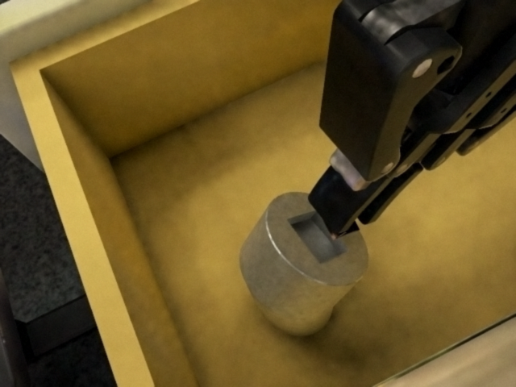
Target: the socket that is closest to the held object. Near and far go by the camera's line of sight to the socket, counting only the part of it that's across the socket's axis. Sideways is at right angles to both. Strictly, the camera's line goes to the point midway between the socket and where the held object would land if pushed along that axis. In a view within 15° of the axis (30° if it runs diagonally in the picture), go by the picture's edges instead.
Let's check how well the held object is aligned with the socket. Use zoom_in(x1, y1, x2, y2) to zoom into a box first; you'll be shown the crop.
zoom_in(250, 170, 390, 310)
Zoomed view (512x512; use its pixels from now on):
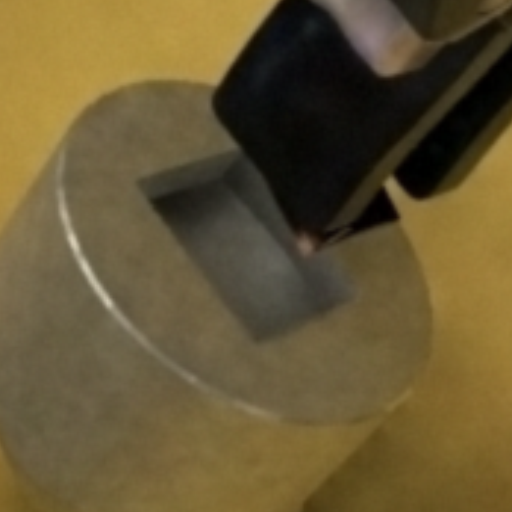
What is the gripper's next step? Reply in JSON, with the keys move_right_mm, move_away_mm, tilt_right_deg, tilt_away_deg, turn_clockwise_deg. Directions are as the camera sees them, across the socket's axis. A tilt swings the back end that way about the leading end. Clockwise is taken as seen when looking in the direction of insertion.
{"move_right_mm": -0.1, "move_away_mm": -0.7, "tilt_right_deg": -10, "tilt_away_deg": 5, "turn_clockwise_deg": -2}
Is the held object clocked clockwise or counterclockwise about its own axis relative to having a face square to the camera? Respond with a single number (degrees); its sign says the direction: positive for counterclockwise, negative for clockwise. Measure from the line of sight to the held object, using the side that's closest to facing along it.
-14
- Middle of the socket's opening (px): [252, 239]
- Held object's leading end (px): [310, 168]
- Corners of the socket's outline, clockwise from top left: [132, 180], [249, 144], [368, 296], [254, 344]
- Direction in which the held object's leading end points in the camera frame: [-0.49, 0.50, 0.72]
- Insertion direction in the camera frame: [-0.41, 0.65, 0.64]
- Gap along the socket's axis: 14.1 mm
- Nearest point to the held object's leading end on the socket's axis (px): [307, 170]
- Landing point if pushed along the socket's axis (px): [254, 236]
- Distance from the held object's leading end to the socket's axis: 0.7 mm
